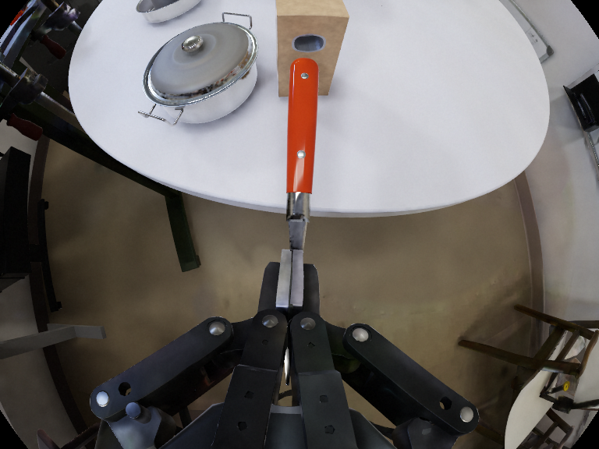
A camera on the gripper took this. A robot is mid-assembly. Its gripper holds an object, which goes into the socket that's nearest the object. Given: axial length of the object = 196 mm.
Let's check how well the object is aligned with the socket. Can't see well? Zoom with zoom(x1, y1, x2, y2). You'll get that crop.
zoom(240, 20, 400, 180)
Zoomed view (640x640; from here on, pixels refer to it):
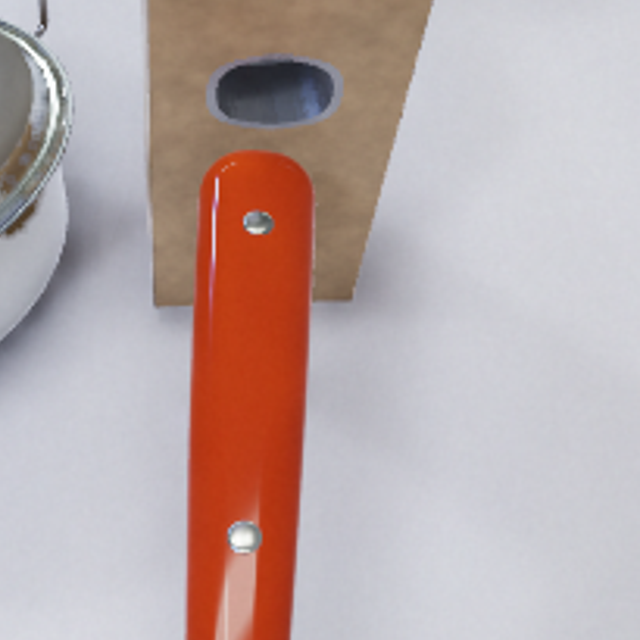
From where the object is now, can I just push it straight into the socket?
Not yet. Tilt the object's tail end 8 deg to the right and 5 deg toward the viewer, pivoting on its leading end. Shift the object 0.44 cm to the right and 0.40 cm toward the viewer. Then slide it straight in.
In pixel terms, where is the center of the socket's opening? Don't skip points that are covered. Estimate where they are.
(275, 92)
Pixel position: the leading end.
(258, 158)
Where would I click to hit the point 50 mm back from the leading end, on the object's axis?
(247, 430)
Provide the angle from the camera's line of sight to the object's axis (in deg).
50 deg
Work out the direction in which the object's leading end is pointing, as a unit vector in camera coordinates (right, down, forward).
[0.04, -1.00, 0.01]
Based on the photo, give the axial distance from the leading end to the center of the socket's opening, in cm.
1.17 cm
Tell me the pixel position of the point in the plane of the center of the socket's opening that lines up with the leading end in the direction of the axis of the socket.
(251, 113)
